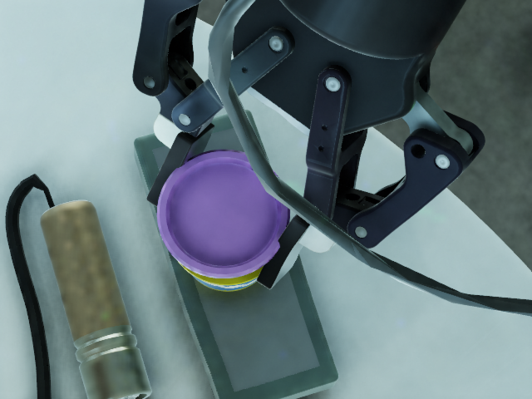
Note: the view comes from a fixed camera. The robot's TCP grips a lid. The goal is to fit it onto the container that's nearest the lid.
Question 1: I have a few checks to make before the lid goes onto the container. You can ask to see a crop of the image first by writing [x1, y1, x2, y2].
[150, 120, 420, 390]
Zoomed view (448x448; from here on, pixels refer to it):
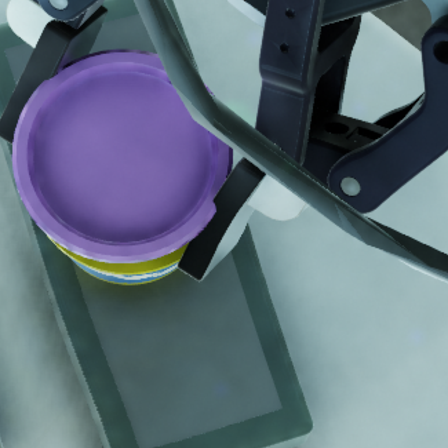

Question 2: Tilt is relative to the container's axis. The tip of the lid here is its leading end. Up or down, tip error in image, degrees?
Up 3°

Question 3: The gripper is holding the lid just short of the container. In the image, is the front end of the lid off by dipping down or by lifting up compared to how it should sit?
up
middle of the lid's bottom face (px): (122, 157)
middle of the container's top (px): (128, 177)
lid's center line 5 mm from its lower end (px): (122, 153)
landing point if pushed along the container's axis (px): (123, 177)
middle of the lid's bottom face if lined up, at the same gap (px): (128, 157)
